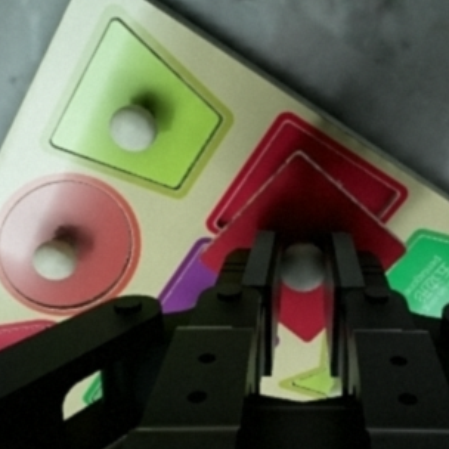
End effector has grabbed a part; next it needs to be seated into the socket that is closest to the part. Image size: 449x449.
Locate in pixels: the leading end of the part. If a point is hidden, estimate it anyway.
(303, 249)

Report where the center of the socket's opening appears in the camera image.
(306, 209)

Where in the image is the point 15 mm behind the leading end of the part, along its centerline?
(303, 274)

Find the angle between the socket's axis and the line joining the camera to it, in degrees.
28°

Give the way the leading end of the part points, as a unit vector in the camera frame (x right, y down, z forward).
[-0.03, -0.36, 0.93]

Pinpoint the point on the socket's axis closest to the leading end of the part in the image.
(305, 248)

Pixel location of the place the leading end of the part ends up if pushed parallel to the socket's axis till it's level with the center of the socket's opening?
(304, 210)

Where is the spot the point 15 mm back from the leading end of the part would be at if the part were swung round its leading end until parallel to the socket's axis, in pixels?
(302, 280)

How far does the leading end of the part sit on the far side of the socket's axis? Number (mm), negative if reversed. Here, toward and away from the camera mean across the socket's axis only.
0

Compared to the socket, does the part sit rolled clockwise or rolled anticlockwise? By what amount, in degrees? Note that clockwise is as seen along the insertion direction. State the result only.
Clockwise, 8°

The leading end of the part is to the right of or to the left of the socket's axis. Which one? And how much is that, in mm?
Left, 1 mm

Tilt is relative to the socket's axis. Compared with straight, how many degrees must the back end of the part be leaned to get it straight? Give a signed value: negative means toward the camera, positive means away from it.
+6°
